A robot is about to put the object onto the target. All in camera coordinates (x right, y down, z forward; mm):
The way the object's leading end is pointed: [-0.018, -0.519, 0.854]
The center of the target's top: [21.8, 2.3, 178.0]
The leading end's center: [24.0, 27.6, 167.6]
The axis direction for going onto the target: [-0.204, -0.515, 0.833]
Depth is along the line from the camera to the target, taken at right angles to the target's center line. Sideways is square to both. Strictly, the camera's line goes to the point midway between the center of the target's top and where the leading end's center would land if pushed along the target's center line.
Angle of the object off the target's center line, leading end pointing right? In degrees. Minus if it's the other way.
+9

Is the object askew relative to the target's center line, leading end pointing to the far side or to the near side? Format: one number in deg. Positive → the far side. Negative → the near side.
+5

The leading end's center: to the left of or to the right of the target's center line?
Left

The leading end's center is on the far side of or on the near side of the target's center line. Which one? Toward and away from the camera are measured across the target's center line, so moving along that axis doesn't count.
Far side
